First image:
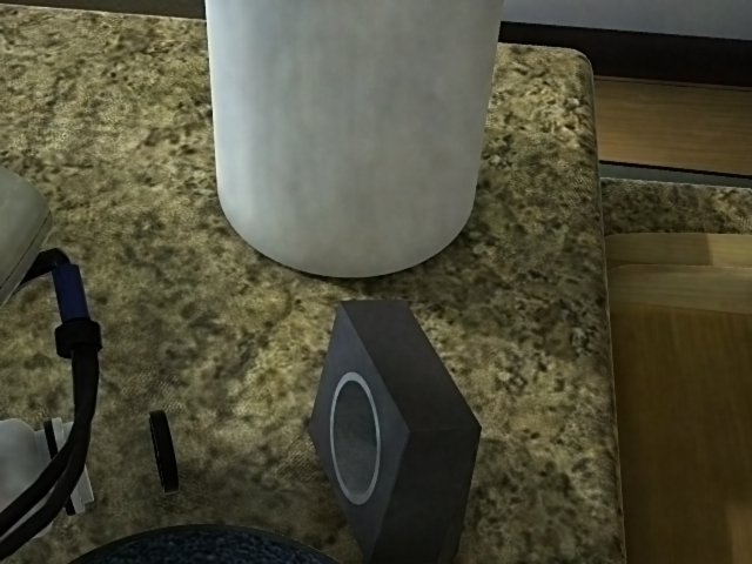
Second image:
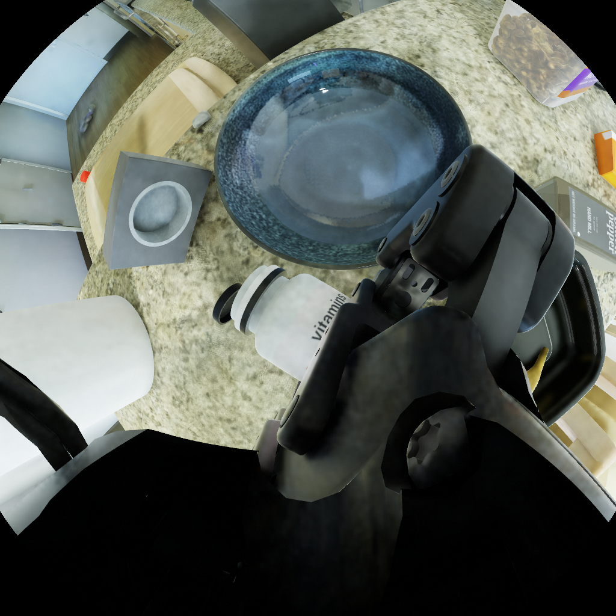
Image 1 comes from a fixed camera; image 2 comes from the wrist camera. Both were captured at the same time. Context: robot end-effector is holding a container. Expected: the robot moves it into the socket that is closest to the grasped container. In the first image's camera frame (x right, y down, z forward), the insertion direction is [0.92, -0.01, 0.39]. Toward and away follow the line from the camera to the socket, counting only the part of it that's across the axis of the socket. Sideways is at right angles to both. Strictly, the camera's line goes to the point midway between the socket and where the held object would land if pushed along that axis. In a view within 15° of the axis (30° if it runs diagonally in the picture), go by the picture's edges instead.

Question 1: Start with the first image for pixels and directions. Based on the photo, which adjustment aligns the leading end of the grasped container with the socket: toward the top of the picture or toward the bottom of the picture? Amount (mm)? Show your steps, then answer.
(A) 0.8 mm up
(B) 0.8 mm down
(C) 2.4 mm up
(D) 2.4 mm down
Leading end at (83, 460), socket at (354, 438)
Gap along the axis ≈ 122.0 mm
Pushed straight in, it lands at (355, 443)
Its miss has a component of 5.3 px toward the bottom of the picture
Scale that way ≈ 2.23 px/mm
Offset = 5.3 / 2.23 = 2.4 mm
So: C
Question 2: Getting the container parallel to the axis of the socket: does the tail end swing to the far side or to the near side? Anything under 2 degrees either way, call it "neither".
Near side
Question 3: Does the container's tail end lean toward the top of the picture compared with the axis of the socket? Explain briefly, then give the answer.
Leading end at (83, 460)
30 mm back along its center line: (10, 481)
If it were straight, that would be at (9, 465)
The difference has a component of 15.9 px toward the bottom of the picture
At about 2.47 px/mm, that's 15.9 / 2.47 = 6.4 mm
Its tail end leans asin(6.4 / 30) = 12° that way, so its leading end points toward the top of the picture
So: No
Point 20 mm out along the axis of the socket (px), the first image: (312, 440)
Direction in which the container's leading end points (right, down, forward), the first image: [0.94, -0.25, 0.22]
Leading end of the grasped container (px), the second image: (249, 293)
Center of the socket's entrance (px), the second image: (161, 215)
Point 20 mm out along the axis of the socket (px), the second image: (170, 223)
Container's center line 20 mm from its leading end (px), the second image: (280, 312)
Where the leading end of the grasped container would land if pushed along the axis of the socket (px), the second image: (163, 212)
